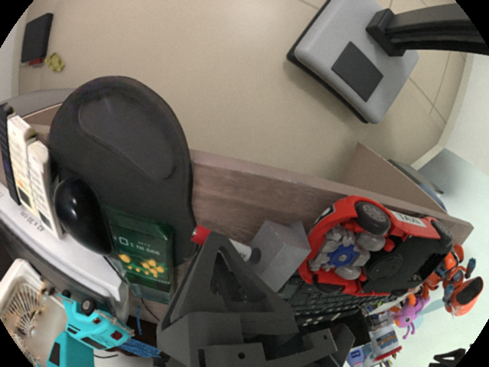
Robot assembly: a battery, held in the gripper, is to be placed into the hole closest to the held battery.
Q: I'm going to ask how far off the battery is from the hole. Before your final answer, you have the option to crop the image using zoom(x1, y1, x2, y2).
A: zoom(180, 210, 280, 310)
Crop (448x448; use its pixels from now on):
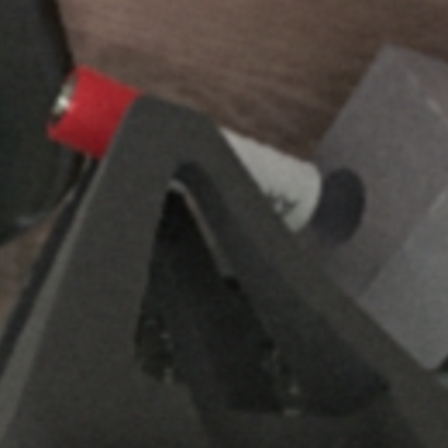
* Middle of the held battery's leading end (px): (301, 199)
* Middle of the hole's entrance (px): (338, 207)
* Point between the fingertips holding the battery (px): (150, 131)
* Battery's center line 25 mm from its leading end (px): (184, 153)
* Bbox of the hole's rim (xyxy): [313, 167, 365, 247]
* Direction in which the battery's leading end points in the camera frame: [0.83, 0.47, 0.30]
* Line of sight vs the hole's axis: 53 deg
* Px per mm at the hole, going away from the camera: 3.1
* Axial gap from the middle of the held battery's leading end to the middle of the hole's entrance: 9.2 mm
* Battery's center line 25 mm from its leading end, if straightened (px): (185, 173)
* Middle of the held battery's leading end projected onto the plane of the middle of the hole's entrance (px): (339, 207)

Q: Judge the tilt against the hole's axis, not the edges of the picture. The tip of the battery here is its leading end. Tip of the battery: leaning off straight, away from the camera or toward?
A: Toward

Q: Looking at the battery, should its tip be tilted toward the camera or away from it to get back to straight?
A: away

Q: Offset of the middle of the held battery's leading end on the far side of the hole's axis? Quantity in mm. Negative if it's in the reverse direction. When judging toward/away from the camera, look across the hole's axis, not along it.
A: -0.3

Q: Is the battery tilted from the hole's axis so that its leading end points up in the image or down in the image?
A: Down
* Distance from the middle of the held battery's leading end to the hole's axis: 0.3 mm
